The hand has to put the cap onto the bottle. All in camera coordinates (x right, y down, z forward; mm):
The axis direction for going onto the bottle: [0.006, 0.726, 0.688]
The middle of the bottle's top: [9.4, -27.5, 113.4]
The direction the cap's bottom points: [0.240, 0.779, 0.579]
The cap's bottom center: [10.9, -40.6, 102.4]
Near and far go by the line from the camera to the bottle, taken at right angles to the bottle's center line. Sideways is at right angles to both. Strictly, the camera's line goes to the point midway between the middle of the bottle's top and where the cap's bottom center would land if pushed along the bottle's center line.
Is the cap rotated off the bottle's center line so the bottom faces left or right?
Right
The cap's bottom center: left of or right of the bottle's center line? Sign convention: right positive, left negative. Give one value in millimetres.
1.5
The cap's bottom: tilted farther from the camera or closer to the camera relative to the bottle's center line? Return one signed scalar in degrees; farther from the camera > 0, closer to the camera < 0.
-5
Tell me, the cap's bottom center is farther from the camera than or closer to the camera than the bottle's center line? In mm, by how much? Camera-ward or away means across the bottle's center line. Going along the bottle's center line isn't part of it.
Farther, 1.2 mm
